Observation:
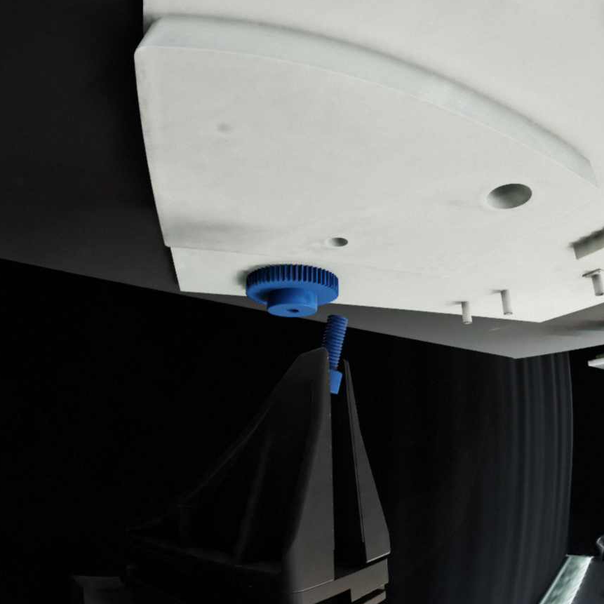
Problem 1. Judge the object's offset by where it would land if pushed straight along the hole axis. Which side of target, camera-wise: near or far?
Near.

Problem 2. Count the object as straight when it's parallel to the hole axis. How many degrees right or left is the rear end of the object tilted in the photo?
14° left.

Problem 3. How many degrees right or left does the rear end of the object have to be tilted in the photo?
14° right.

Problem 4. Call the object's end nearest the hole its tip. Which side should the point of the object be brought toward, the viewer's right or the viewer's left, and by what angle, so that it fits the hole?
The viewer's left, 14°
